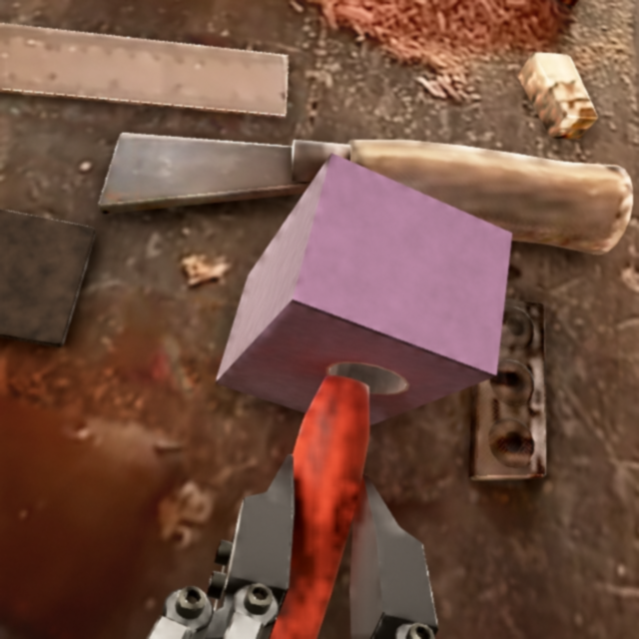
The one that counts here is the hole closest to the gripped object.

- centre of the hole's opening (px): (367, 379)
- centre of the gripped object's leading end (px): (347, 382)
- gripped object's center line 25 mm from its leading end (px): (328, 462)
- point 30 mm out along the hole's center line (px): (347, 474)
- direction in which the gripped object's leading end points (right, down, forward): [0.24, -0.92, 0.30]
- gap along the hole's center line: 2.8 mm
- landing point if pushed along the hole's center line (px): (348, 374)
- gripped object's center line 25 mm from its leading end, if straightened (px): (330, 461)

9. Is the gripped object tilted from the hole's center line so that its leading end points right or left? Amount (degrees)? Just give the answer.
right, 1°

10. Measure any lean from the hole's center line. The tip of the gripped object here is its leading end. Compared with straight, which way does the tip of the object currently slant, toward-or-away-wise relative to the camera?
Toward the camera

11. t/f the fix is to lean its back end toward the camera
true
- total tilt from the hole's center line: 7°
